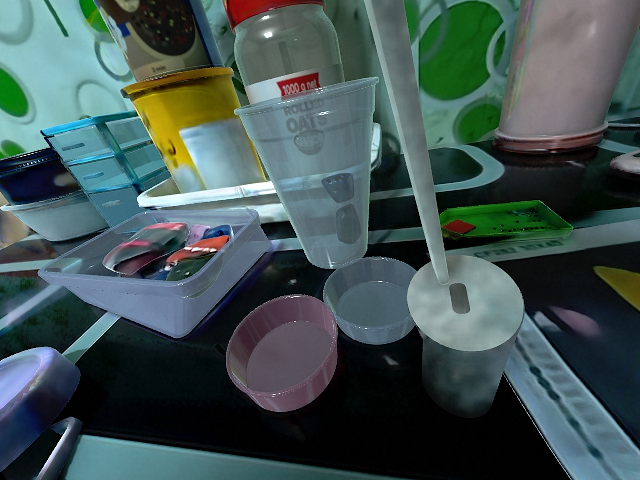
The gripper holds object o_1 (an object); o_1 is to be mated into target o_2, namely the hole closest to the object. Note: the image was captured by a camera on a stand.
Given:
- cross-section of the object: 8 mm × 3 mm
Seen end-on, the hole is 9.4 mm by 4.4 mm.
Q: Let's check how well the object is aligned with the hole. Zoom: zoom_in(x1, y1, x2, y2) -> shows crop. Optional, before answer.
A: zoom_in(360, 210, 500, 350)
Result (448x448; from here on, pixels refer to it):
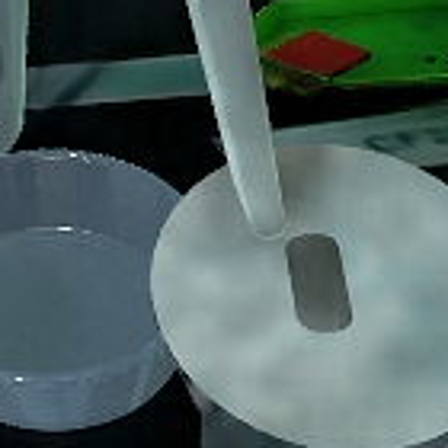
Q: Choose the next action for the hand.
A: Swing the object's tail end 3° away from the viewer, pivoting on its leading end. Twist it 12° clockwise, as seen from its tail end. Move the object 3.8 mm to the right and 8.2 mm toward the viewer. Then slide it straight in.
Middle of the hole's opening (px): (317, 281)
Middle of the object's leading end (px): (259, 203)
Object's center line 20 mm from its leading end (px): (236, 98)
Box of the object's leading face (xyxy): [233, 167, 285, 240]
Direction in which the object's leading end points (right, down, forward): [0.45, 0.52, 0.73]
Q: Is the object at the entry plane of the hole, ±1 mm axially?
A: Yes
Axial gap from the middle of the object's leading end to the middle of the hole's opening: 0.4 mm
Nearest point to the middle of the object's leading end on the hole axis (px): (317, 279)
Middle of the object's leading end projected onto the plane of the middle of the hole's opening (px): (259, 205)
